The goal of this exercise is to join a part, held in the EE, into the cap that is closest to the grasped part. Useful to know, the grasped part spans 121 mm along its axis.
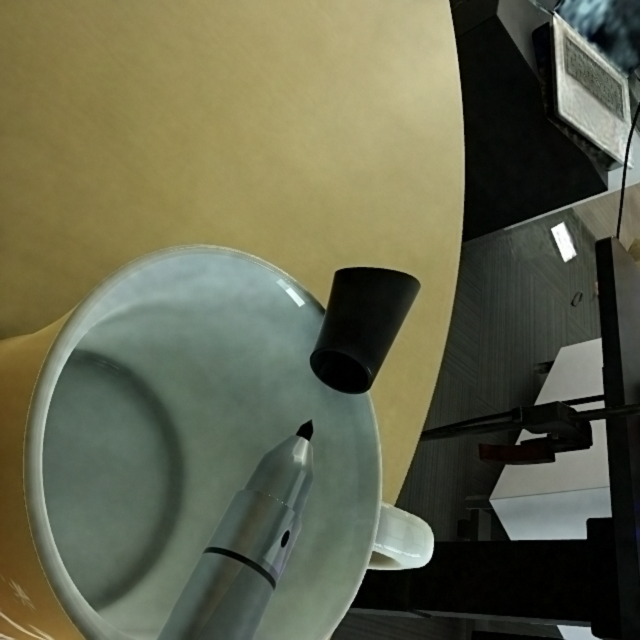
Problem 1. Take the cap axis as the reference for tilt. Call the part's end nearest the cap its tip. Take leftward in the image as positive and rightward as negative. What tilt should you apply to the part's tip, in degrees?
-1.6°
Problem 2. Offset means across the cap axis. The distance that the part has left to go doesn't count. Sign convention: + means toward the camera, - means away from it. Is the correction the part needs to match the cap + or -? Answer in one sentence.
The correction is +.
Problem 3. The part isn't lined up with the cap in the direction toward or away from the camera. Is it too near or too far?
Too far
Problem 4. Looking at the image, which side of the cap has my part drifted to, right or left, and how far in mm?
Left, 0.8 mm
